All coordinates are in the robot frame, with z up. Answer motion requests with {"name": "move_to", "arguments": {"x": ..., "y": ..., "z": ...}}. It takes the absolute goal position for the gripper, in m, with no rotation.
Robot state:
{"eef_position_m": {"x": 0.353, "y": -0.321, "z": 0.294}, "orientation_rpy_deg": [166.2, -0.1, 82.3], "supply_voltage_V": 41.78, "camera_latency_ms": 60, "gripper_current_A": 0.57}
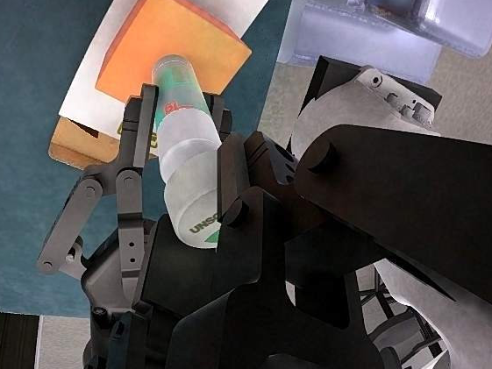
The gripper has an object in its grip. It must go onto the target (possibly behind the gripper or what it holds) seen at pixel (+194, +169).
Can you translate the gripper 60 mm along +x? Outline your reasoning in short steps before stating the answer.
Now at {"x": 0.353, "y": -0.321, "z": 0.294}
Move by {"x": 0.060, "y": 0.000, "z": 0.000}
x: 0.353 + 0.060 = 0.413
y: -0.321 + 0.000 = -0.321
z: 0.294 + 0.000 = 0.294
Final answer: {"name": "move_to", "arguments": {"x": 0.413, "y": -0.321, "z": 0.294}}

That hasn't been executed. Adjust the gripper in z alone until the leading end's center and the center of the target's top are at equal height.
{"name": "move_to", "arguments": {"x": 0.353, "y": -0.321, "z": 0.282}}
